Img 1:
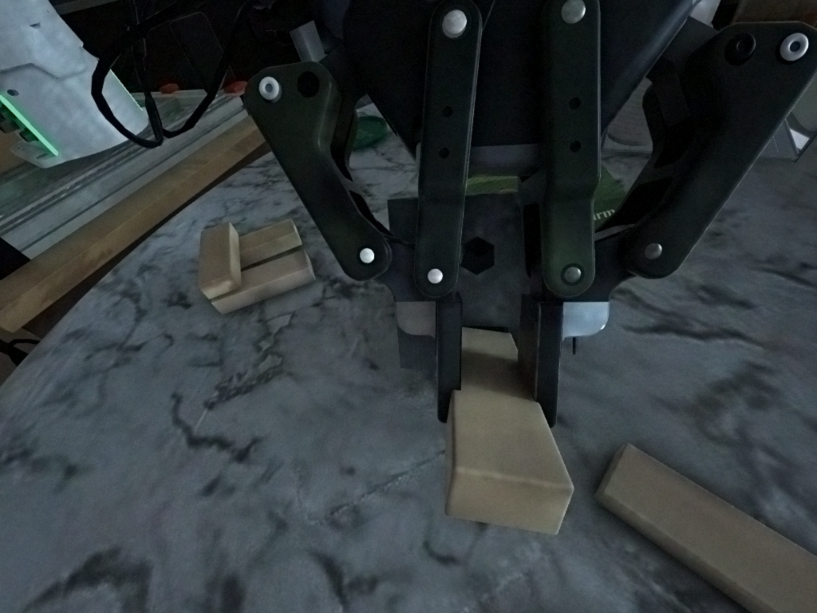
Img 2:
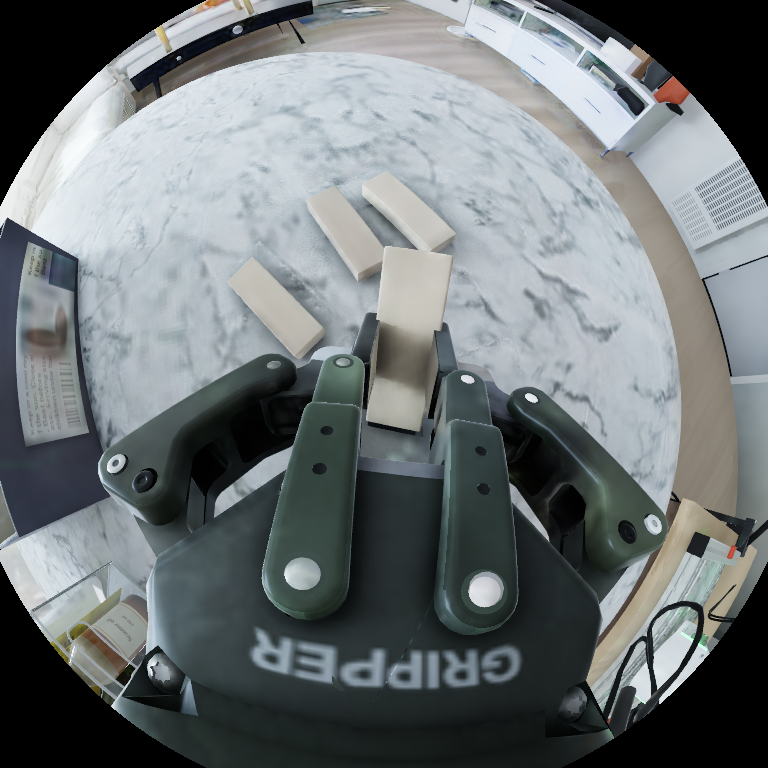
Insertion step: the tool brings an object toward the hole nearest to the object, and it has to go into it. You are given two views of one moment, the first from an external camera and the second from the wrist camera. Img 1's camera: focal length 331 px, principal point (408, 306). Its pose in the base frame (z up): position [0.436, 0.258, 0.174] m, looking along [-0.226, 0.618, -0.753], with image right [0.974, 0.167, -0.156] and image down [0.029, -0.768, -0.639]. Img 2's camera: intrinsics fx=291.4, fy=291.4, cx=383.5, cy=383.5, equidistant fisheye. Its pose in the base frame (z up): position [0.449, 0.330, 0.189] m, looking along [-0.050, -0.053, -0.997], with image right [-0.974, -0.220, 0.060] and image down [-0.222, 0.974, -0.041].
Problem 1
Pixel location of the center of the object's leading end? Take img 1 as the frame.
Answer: (477, 344)
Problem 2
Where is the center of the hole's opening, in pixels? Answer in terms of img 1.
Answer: (476, 342)
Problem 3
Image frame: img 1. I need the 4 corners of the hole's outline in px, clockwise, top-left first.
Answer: (445, 324), (508, 326), (507, 360), (446, 356)
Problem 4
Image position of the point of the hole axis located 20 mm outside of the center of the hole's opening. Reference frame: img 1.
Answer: (474, 365)
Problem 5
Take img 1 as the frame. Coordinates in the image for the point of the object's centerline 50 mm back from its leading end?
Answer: (492, 423)
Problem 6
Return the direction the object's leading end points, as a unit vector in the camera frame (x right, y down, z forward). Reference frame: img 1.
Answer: [0.11, -0.35, 0.93]
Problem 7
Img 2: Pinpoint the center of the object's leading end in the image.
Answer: (395, 418)
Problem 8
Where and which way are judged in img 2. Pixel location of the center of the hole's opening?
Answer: (395, 421)
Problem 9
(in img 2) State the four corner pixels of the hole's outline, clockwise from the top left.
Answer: (370, 407), (421, 418), (423, 437), (367, 425)
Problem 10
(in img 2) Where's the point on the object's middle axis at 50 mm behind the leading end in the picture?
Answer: (411, 313)
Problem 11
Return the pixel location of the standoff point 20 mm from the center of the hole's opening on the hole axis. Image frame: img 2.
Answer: (406, 385)
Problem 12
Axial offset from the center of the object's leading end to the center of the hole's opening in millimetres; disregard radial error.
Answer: 1.7 mm
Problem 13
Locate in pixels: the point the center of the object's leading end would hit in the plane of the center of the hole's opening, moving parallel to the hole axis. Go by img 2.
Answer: (394, 421)
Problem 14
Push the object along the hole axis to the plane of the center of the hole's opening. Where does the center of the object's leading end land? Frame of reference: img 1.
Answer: (478, 342)
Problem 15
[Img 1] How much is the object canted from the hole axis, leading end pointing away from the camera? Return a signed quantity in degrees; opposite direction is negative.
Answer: -1
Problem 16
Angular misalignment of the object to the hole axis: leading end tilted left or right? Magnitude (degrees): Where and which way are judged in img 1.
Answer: left, 6°
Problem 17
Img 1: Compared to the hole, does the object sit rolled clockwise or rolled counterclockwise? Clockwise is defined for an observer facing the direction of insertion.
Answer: clockwise
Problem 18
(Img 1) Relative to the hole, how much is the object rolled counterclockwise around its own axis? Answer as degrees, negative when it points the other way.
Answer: -9
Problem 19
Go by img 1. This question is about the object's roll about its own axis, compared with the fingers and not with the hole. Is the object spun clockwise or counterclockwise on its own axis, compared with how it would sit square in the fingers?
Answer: clockwise
